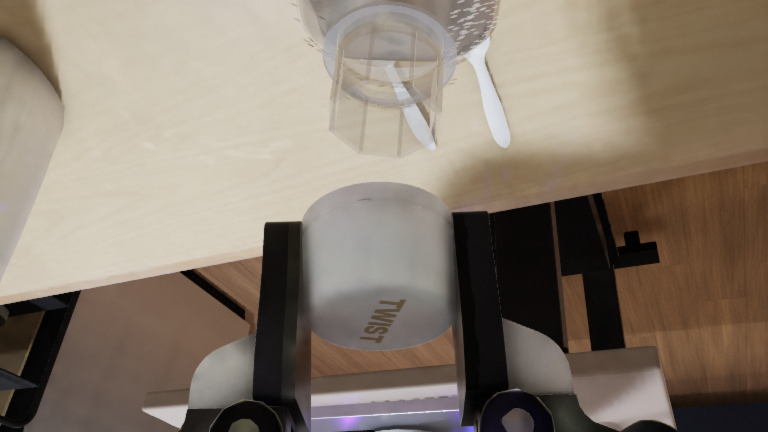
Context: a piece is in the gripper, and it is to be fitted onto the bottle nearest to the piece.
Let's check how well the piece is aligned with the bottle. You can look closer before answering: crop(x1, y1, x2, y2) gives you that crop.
crop(160, 0, 540, 380)
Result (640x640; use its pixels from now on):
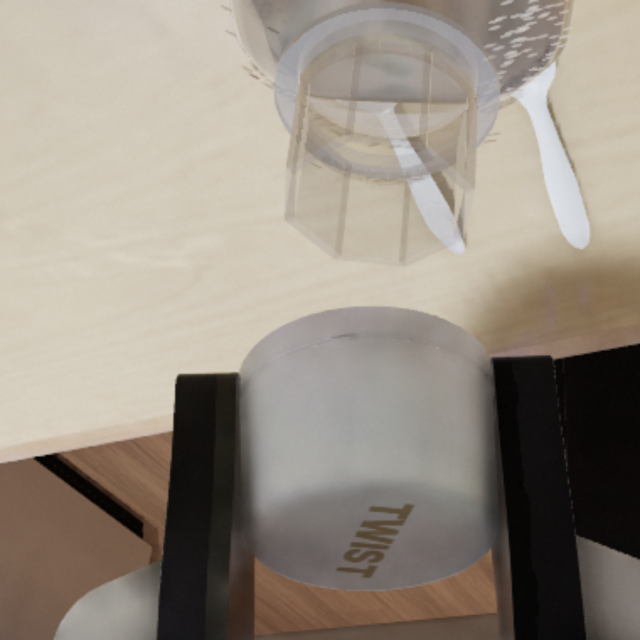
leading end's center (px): x=366, y=384
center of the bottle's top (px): x=378, y=204
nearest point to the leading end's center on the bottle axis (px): x=363, y=360

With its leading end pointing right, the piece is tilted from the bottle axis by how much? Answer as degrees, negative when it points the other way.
-6

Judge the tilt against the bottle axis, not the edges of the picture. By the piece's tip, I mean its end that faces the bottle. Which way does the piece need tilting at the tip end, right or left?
Right

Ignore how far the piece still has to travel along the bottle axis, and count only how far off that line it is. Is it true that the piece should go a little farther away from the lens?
No

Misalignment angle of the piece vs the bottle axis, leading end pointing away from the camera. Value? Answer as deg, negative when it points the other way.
1
